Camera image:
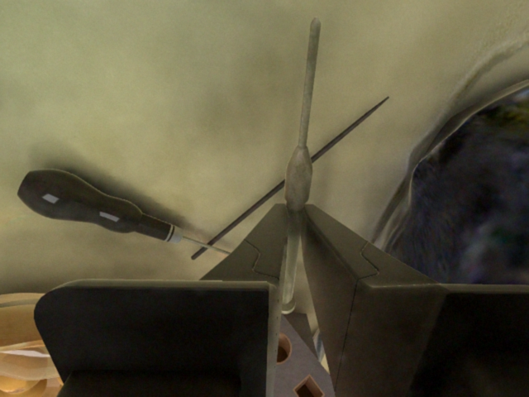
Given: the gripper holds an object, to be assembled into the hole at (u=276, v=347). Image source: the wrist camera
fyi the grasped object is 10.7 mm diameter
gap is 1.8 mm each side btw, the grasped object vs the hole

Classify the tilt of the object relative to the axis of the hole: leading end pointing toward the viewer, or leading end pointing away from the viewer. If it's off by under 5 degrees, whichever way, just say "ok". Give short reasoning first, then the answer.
If it were straight, the object would be seen about 20° from end-on
It's seen about 30° from end-on
Its tail end leans 30 - 20 = 10° away from the viewer, so its leading end points toward the viewer
=> toward
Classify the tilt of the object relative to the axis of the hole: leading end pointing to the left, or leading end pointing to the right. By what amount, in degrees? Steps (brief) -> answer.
Leading end at (284, 305)
50 mm back along its center line: (291, 237)
If it were straight, that would be at (289, 255)
The difference has a component of 0.3 px to the right
At about 2.71 px/mm, that's 0.3 / 2.71 = 0.1 mm
Its tail end leans asin(0.1 / 50) = 0° that way
=> 0 degrees
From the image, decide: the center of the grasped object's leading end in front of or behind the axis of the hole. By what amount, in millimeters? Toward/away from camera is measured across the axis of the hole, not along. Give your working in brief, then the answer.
Leading end at (284, 305), hole at (276, 347)
Gap along the axis ≈ 28.4 mm
Pushed straight in, it lands at (282, 323)
Its miss has a component of 24.5 px away from the viewer
Scale that way ≈ 1.92 px/mm
Offset = 24.5 / 1.92 = 12.8 mm
=> behind, 12.8 mm
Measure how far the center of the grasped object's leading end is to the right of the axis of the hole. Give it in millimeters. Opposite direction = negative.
+1.5
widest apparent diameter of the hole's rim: 29 px
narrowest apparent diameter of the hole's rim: 26 px
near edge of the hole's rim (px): (275, 362)
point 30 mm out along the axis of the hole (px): (278, 331)
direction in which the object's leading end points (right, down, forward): [-0.01, 0.76, 0.65]
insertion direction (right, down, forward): [0.01, 0.64, 0.77]
